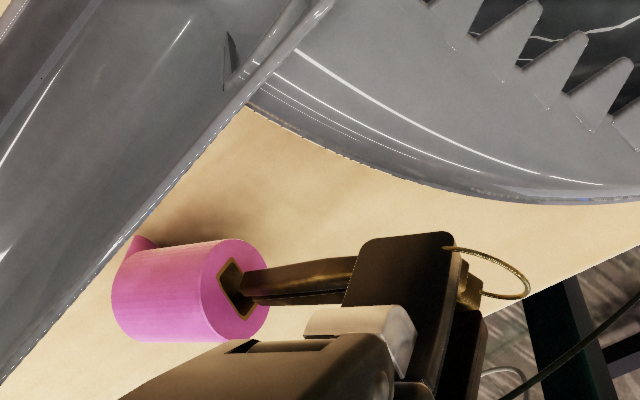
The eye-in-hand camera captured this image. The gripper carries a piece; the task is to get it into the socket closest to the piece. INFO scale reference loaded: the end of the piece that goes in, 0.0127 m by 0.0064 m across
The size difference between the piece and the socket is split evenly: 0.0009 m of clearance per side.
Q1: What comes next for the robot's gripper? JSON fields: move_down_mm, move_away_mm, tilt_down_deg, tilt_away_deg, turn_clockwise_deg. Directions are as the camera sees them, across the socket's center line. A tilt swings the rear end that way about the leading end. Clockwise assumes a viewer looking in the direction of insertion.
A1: {"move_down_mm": 0.1, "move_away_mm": -2.3, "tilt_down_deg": -1, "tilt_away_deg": 0, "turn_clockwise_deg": 19}
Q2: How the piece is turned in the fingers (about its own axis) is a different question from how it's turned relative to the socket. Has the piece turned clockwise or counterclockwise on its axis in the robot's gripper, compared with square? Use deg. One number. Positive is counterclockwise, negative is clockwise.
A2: +14
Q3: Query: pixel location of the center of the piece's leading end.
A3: (249, 288)
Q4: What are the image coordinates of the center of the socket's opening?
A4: (238, 289)
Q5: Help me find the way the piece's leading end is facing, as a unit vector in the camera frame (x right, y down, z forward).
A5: [-0.79, 0.12, 0.60]
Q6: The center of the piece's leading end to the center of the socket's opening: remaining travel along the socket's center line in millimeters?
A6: 2.1 mm
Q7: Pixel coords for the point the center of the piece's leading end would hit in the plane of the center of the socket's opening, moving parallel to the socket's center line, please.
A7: (243, 288)
